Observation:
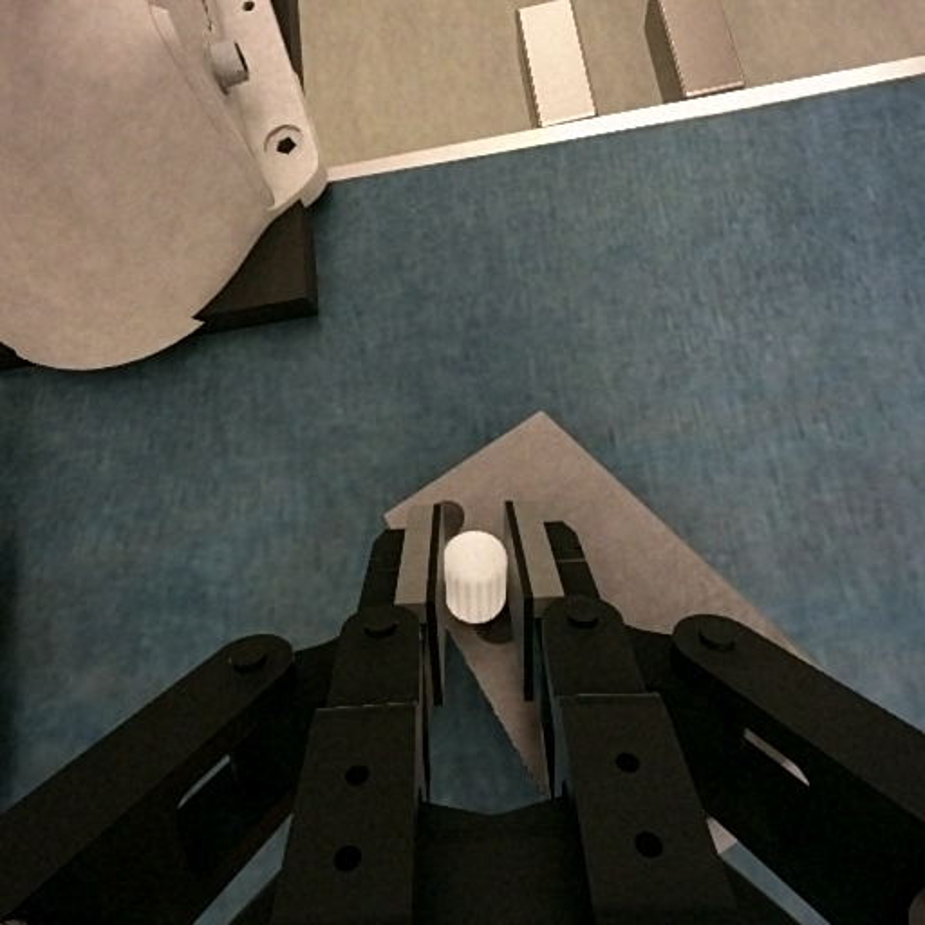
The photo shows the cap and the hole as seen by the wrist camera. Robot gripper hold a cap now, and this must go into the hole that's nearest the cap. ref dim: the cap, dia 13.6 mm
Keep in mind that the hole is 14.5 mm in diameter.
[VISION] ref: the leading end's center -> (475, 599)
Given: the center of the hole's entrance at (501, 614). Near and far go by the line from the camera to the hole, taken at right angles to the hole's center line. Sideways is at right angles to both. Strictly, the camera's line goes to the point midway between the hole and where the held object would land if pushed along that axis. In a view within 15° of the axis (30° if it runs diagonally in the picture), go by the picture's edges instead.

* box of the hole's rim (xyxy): [472, 587, 532, 644]
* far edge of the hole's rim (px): (487, 593)
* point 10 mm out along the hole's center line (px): (487, 593)
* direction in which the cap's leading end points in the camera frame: [0.03, 0.67, 0.74]
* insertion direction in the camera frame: [0.36, 0.64, 0.68]
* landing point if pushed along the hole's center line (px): (481, 608)
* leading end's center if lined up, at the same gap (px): (495, 605)
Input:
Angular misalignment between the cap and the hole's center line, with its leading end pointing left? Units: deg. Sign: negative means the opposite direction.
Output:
16.7
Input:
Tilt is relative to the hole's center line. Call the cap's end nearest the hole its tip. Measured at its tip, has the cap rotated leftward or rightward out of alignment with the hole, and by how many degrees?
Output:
Leftward, 16.7°
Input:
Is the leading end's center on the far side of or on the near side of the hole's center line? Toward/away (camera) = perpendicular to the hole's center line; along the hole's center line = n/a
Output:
far side
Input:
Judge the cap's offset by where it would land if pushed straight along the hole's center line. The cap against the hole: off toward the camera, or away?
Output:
away
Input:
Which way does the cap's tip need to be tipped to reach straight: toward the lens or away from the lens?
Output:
Toward the lens, by 10.0°.
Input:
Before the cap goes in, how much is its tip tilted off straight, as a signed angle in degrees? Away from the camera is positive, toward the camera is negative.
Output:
+10.0°
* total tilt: 19.4°
